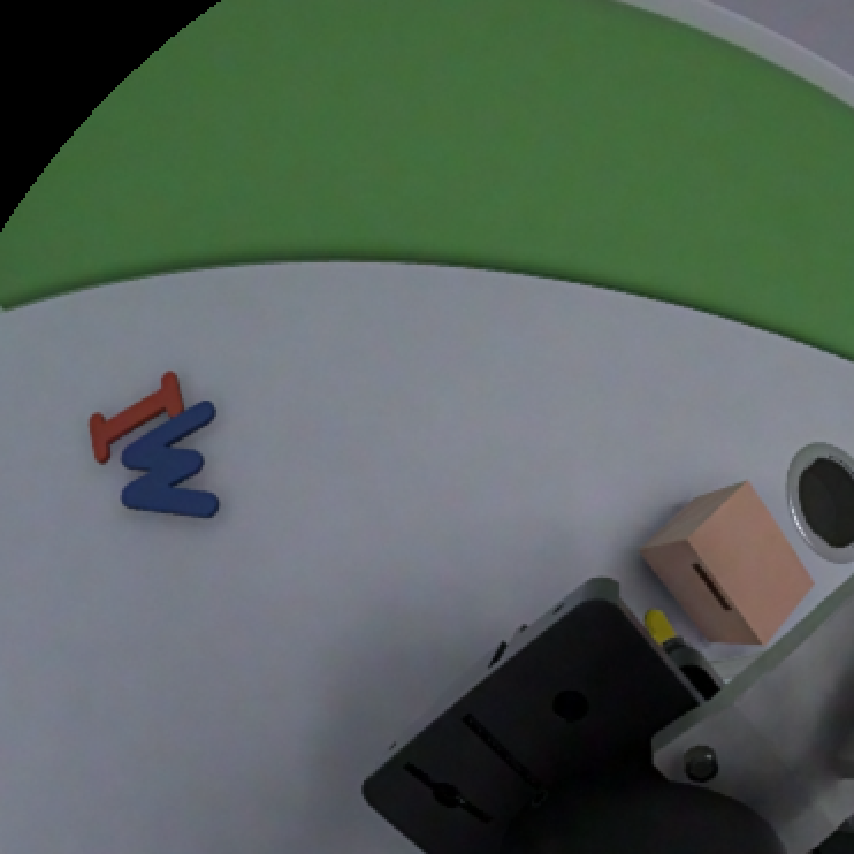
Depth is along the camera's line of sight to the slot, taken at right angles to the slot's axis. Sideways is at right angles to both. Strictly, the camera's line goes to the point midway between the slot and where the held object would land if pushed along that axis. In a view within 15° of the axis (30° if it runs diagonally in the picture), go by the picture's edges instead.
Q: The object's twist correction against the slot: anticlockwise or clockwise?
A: The twist correction is anticlockwise.
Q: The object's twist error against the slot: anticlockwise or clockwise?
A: The twist error is clockwise.
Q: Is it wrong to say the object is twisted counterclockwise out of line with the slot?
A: Yes
